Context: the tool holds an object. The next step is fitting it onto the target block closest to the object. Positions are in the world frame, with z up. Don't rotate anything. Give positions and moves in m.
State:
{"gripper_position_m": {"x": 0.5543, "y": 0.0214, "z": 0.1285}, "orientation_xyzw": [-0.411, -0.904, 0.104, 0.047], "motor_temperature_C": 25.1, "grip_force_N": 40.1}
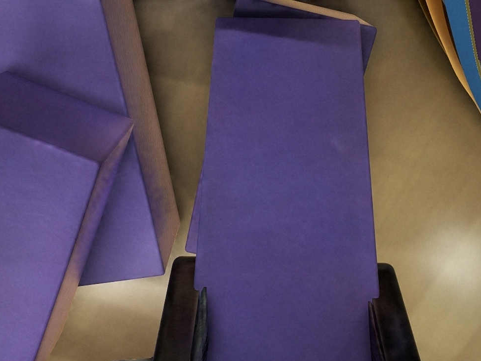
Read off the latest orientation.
[-0.411, -0.904, 0.104, 0.047]
